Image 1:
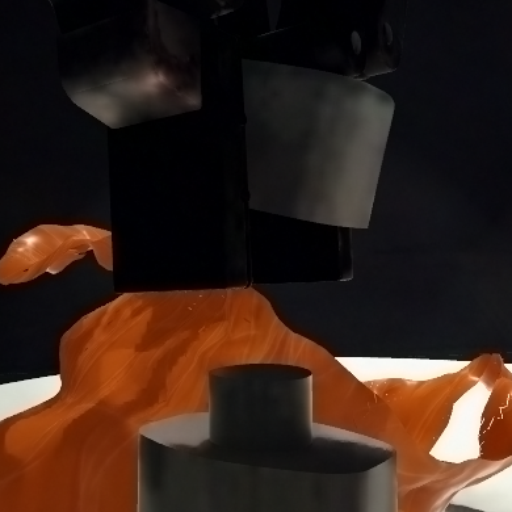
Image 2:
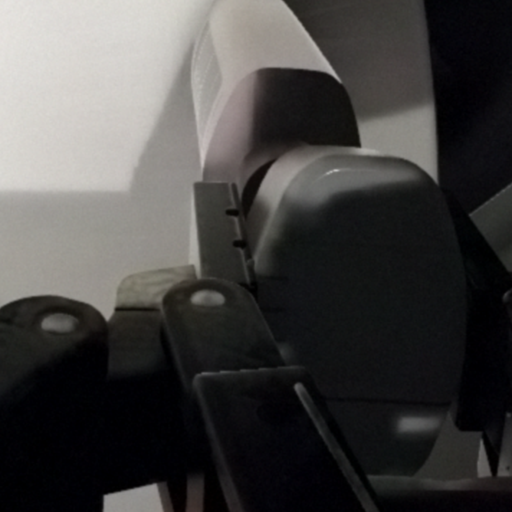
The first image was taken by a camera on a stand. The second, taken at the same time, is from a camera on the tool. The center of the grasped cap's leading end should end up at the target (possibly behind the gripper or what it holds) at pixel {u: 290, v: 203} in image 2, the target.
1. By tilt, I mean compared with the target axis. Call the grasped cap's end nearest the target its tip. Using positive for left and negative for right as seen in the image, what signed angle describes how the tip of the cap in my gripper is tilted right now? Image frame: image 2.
6°
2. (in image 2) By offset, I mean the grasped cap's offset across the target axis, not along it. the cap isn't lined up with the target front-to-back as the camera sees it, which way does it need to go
forward, toward the camera
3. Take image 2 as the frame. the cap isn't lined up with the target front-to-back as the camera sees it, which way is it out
back, away from the camera
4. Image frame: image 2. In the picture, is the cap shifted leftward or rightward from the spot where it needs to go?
It's shifted rightward.
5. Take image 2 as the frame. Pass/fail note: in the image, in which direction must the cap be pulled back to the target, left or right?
Left
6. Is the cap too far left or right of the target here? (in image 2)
right
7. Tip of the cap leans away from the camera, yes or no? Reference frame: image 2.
Yes
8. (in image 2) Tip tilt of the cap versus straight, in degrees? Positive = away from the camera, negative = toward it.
+12°
